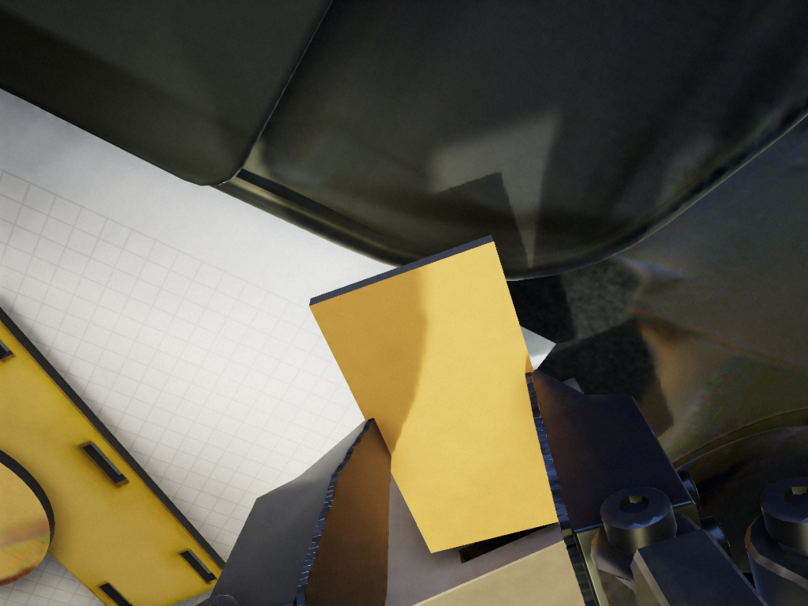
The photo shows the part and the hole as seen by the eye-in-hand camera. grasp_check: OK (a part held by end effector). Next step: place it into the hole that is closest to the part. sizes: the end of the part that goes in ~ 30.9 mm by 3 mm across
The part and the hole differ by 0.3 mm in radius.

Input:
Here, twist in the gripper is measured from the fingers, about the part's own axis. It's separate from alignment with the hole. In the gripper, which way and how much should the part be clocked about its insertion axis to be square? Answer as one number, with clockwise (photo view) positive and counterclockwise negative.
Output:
2°
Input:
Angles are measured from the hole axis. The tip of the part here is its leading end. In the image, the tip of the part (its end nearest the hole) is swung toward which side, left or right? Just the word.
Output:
left
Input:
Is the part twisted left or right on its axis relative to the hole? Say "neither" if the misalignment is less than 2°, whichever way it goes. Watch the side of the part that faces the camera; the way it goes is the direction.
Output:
left
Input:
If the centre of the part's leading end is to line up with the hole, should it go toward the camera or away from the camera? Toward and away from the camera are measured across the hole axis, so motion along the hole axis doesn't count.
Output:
away
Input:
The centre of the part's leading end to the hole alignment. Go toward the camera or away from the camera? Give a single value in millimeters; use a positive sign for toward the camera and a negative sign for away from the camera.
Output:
-1.3
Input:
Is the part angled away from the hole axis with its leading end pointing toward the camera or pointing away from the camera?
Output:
toward
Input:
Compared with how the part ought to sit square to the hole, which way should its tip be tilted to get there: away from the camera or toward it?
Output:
Away from the camera
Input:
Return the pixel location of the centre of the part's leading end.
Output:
(503, 532)
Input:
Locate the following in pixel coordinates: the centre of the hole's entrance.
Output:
(528, 526)
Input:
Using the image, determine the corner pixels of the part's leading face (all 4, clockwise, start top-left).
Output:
(432, 547), (575, 506), (578, 516), (433, 558)
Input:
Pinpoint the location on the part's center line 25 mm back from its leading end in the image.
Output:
(467, 438)
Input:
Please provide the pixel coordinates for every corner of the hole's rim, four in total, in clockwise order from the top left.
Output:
(458, 550), (596, 489), (602, 502), (461, 564)
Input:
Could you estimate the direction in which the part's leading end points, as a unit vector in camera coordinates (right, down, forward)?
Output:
[0.33, 0.84, 0.43]
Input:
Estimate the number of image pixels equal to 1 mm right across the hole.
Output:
4.8
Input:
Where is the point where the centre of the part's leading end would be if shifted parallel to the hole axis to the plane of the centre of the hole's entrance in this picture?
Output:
(510, 543)
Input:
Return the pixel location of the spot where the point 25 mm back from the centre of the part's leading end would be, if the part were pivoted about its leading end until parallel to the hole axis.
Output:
(454, 449)
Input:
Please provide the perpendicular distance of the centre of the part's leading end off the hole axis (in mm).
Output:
5.1
